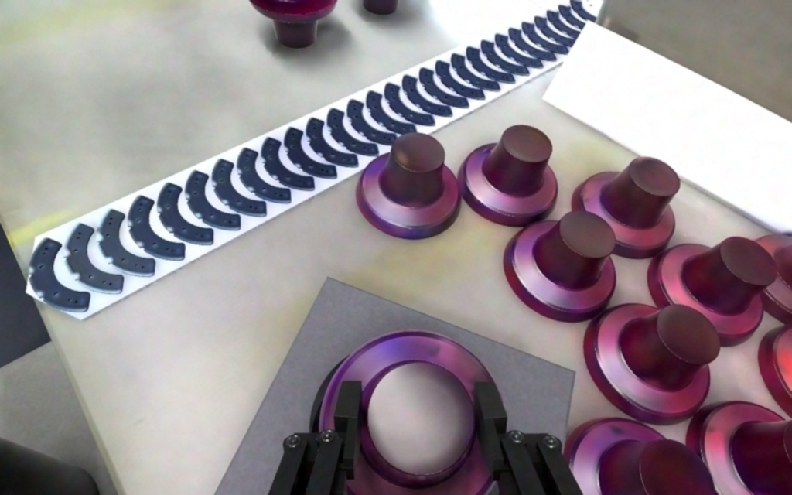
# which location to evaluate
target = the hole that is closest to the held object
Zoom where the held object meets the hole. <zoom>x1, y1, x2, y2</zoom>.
<zoom>250, 175, 570, 495</zoom>
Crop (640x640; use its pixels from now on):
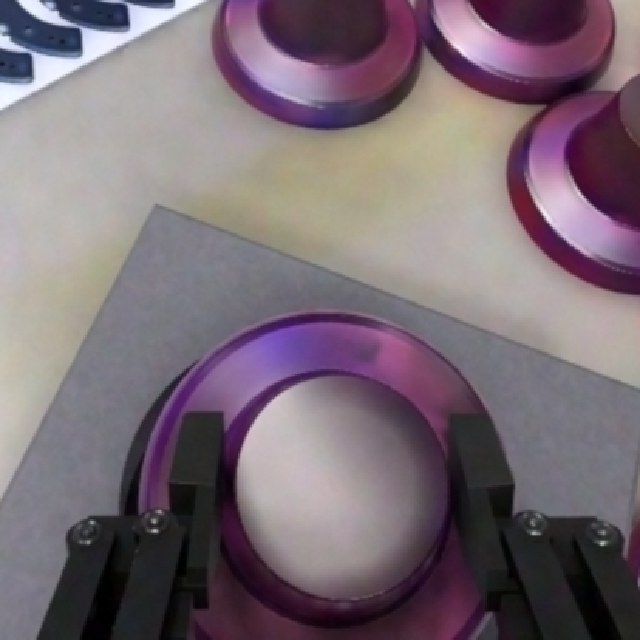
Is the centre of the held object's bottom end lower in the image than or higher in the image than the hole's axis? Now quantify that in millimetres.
Lower, 3.8 mm
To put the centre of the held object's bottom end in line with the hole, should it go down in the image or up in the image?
Up
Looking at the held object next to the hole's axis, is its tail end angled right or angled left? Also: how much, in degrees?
Left, 6°
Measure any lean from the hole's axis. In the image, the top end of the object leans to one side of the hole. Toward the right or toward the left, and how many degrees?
Toward the left, 6°
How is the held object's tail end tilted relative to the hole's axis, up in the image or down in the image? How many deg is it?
Down, 10°
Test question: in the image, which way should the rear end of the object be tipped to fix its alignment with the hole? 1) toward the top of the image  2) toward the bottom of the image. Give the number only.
1
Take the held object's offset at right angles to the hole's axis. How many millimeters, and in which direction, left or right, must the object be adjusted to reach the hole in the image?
4.1 mm, left
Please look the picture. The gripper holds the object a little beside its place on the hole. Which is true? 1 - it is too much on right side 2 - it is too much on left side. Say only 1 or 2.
1
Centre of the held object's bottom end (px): [327, 496]
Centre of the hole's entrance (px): [297, 499]
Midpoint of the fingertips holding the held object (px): [337, 456]
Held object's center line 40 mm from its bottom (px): [339, 485]
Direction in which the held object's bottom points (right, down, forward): [-0.02, 0.38, 0.92]
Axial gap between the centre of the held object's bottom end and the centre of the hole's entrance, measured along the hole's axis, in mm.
Hard to tell when looking along the axis: roughly 8 to 32 mm. A look from the side would help.
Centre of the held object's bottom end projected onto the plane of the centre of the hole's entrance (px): [315, 517]
